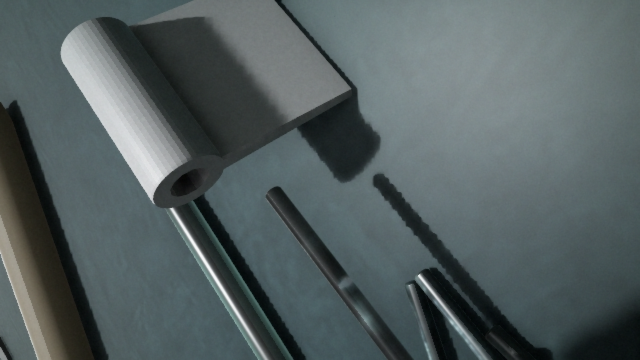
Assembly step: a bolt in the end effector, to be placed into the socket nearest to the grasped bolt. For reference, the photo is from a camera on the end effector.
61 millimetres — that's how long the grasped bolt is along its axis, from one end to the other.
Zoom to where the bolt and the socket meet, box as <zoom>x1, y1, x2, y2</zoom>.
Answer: <zoom>100, 40, 380, 320</zoom>
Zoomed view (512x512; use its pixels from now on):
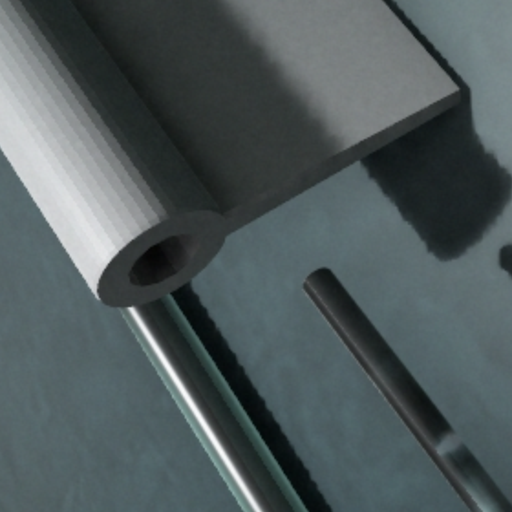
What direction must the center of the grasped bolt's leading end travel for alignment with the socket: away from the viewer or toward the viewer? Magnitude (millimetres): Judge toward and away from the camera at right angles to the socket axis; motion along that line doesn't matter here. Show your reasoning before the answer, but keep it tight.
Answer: Leading end at (314, 276), socket at (164, 260)
Gap along the axis ≈ 10.5 mm
Pushed straight in, it lands at (269, 215)
Its miss has a component of 22.6 px away from the viewer
Scale that way ≈ 3.51 px/mm
Offset = 22.6 / 3.51 = 6.4 mm
Answer: Toward, 6.4 mm
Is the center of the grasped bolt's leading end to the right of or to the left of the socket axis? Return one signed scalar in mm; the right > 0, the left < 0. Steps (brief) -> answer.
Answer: Leading end at (314, 276), socket at (164, 260)
Gap along the axis ≈ 10.5 mm
Pushed straight in, it lands at (269, 215)
Its miss has a component of 111.2 px to the right
Scale that way ≈ 8.0 px/mm
Offset = 111.2 / 8.0 = 13.9 mm
Answer: +13.9
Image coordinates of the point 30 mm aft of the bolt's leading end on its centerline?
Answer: (459, 466)
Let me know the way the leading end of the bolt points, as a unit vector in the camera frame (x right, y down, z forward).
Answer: [-0.59, -0.73, 0.33]
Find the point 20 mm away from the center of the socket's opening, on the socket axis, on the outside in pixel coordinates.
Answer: (251, 388)
